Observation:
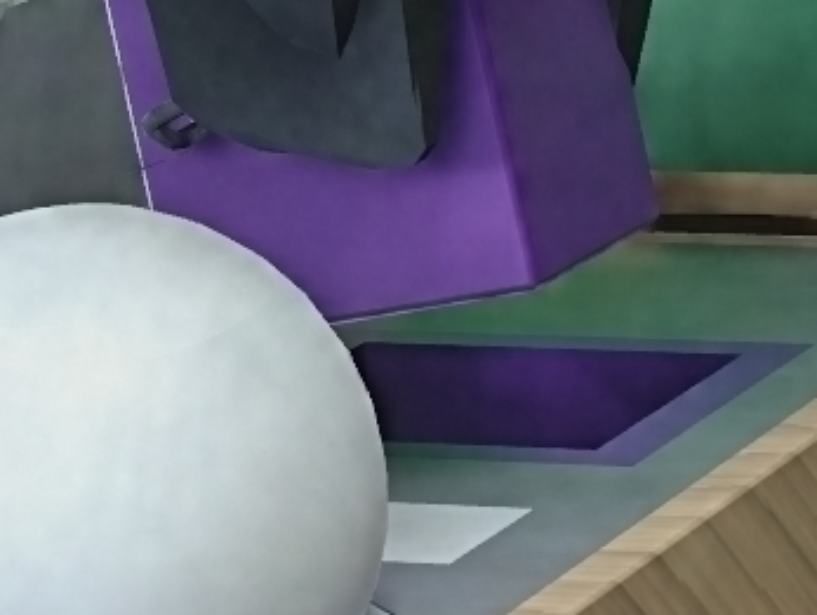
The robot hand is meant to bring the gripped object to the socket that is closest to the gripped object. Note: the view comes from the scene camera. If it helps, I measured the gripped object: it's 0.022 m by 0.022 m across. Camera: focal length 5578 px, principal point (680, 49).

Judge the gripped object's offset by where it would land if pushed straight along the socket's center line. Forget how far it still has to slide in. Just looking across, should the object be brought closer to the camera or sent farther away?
farther away
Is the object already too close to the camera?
Yes
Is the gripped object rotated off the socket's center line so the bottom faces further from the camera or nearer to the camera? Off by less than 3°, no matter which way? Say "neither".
Nearer
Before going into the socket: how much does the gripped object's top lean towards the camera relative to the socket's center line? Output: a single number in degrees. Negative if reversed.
-5
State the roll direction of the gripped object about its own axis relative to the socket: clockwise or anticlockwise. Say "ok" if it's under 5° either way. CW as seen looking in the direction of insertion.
ok
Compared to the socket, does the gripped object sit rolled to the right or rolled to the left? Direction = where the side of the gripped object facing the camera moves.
Right
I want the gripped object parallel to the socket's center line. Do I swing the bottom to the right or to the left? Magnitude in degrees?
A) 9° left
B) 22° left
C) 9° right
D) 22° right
A
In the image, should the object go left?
No
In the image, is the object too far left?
Yes
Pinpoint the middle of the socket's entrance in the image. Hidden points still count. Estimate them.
(475, 393)
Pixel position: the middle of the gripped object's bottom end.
(426, 285)
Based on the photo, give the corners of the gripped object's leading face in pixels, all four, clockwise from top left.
(177, 352), (321, 279), (664, 221), (540, 292)
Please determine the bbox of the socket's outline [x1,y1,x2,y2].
[192, 340, 746, 451]
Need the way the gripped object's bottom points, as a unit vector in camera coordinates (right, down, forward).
[0.20, 0.98, 0.08]
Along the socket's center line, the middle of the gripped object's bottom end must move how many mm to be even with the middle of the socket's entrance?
9.2 mm
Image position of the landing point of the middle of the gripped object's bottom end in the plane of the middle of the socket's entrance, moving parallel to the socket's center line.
(434, 442)
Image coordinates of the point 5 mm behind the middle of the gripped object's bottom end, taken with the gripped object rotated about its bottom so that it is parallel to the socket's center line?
(421, 199)
